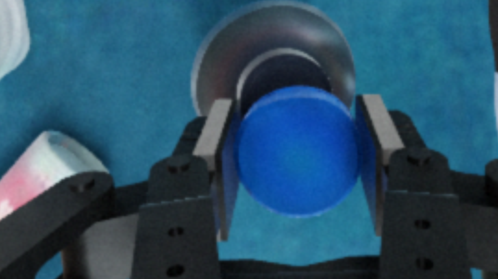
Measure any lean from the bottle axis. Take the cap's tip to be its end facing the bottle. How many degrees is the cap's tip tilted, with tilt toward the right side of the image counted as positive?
7°
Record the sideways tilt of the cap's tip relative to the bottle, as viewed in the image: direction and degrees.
Right, 7°
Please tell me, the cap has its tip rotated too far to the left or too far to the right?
Too far to the right.
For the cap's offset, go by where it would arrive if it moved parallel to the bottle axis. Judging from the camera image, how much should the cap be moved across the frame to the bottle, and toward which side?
2.7 mm toward the left
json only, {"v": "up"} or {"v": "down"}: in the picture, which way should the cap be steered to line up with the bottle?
{"v": "up"}
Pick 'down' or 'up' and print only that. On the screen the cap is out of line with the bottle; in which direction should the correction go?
up
